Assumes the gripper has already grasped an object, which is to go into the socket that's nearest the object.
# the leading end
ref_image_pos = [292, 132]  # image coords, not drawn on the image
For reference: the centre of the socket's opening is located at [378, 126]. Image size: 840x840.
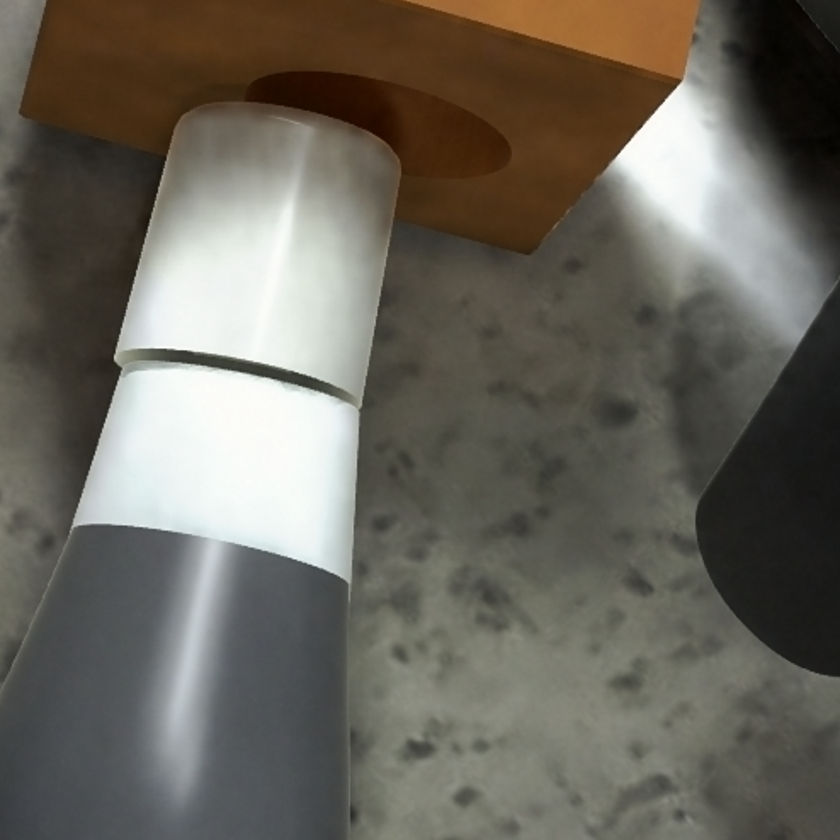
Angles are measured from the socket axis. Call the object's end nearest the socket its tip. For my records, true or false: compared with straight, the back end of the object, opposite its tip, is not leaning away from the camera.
False
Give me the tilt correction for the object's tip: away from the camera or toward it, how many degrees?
Away from the camera, 4°
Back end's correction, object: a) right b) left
b
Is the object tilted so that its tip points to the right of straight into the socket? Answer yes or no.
no
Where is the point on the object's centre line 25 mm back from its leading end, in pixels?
[257, 309]
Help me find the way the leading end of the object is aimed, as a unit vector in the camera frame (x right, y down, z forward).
[0.17, -0.96, 0.23]
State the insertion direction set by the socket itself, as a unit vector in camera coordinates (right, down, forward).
[0.20, -0.93, 0.29]
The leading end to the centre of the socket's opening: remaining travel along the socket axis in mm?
3.4 mm
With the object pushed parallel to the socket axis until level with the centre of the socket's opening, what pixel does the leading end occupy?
[297, 108]
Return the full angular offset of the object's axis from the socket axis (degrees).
5
